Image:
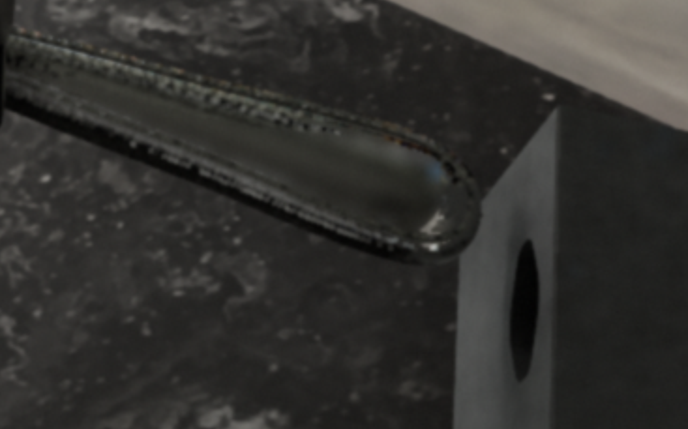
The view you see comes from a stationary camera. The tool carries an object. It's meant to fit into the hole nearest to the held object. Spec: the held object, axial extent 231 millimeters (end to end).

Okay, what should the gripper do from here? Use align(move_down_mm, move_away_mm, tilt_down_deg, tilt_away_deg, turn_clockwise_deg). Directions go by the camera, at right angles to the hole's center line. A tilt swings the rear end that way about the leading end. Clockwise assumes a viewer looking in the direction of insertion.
align(12.0, -11.0, 6, 4, 0)

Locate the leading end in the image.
(477,219)

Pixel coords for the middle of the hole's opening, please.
(524,310)

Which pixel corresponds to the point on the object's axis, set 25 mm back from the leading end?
(328,171)

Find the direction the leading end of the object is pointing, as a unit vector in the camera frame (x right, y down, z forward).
[0.91, 0.29, 0.31]

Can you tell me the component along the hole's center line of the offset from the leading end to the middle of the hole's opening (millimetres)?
6.4

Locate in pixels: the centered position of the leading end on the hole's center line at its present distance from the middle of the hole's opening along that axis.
(483,302)

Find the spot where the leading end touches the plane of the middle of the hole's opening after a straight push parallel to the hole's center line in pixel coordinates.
(517,227)
